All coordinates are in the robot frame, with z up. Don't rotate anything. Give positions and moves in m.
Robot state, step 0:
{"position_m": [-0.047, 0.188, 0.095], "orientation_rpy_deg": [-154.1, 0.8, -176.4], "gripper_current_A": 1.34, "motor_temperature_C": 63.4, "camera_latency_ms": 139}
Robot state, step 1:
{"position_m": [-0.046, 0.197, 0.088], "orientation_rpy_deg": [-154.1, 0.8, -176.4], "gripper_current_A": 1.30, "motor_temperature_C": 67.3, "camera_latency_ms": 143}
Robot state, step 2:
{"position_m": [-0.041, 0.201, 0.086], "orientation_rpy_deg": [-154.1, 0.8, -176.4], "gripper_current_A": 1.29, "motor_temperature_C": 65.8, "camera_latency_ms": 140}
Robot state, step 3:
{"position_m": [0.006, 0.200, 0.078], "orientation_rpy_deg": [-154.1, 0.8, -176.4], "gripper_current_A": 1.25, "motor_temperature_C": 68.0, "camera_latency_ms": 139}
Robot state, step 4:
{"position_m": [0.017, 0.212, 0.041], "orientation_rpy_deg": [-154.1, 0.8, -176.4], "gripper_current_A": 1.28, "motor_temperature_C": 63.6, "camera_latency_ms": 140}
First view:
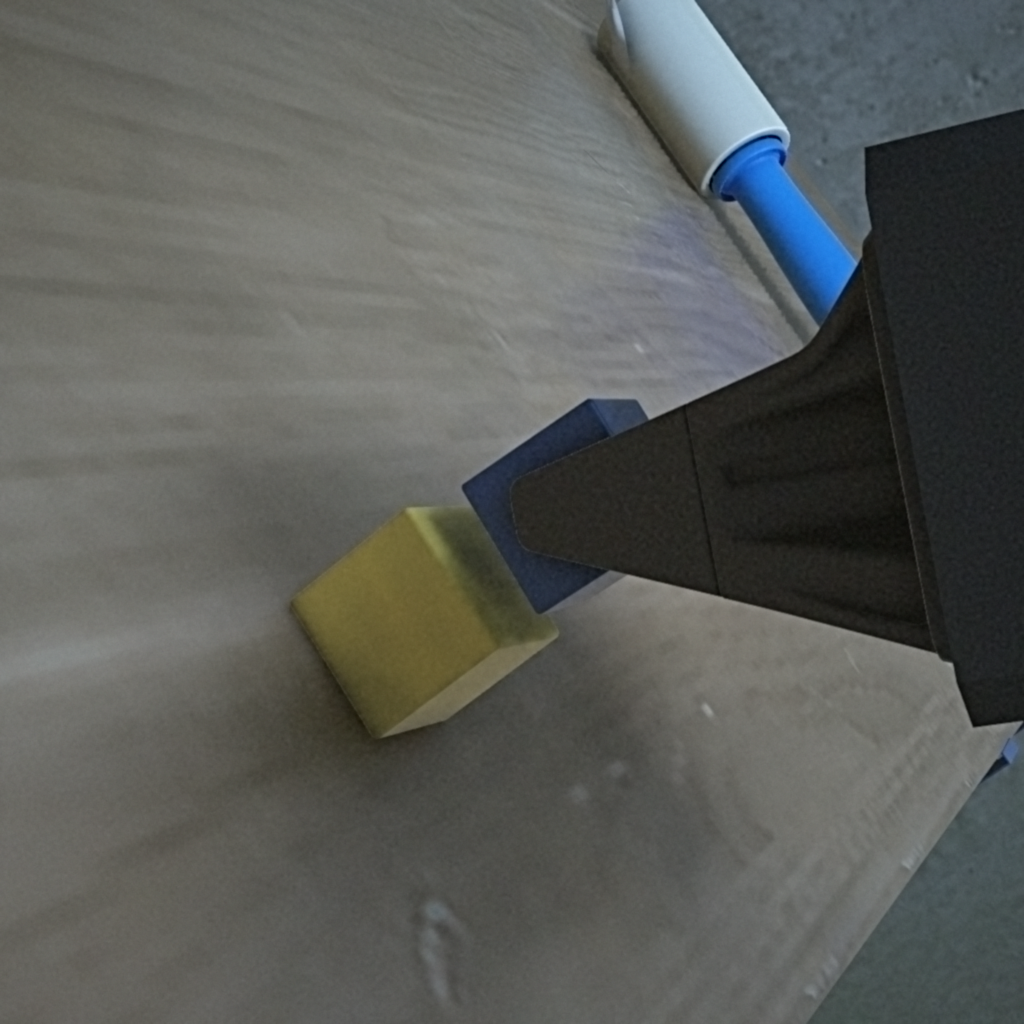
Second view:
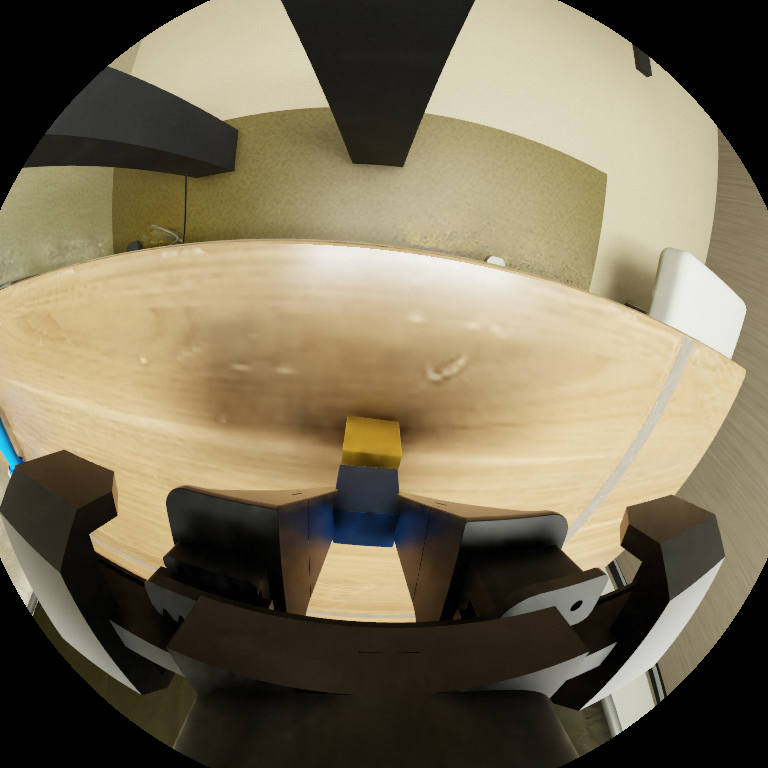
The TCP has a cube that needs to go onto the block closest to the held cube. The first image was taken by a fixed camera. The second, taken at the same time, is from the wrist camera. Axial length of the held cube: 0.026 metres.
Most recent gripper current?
1.28 A
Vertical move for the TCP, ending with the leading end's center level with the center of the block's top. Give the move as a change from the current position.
[0.000, 0.000, -0.008]
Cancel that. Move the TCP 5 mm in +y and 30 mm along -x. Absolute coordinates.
[-0.013, 0.217, 0.041]
